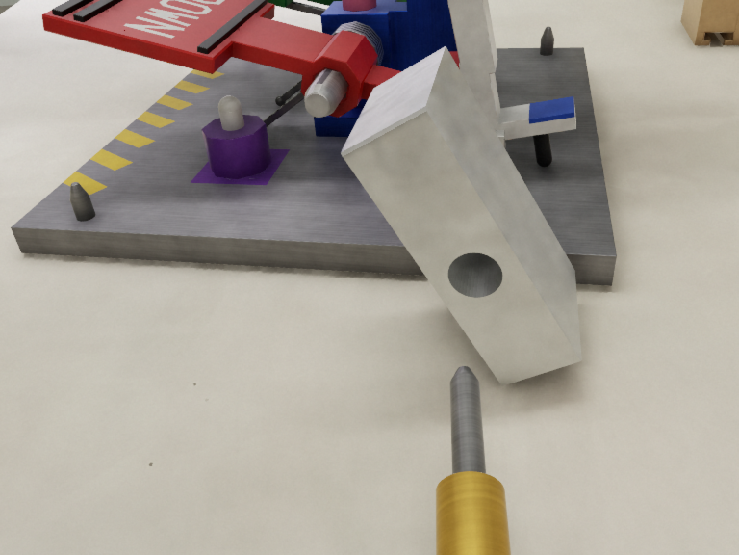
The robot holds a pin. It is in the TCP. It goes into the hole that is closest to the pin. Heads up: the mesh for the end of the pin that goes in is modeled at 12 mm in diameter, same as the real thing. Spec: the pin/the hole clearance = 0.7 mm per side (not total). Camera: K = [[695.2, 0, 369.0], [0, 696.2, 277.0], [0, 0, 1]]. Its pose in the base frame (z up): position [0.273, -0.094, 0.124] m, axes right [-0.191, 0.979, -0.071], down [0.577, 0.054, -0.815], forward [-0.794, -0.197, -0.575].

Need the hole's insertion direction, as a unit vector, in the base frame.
[-1.00, 0.00, 0.00]
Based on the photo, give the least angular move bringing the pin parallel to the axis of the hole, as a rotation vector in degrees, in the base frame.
[0, -3, -7]
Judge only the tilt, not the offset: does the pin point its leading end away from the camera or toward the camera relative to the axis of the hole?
Toward
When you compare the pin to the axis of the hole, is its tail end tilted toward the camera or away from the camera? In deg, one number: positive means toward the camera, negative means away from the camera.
-2
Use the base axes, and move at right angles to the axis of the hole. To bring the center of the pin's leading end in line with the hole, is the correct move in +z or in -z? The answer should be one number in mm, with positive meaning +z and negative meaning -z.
0.0
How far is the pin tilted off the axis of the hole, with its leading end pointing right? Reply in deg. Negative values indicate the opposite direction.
-7
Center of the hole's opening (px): [475, 275]
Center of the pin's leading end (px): [463, 370]
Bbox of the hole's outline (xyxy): [447, 252, 502, 297]
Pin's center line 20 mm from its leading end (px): [467, 448]
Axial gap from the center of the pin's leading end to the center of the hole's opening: 34.1 mm
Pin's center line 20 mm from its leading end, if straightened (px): [454, 444]
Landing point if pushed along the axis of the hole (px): [475, 275]
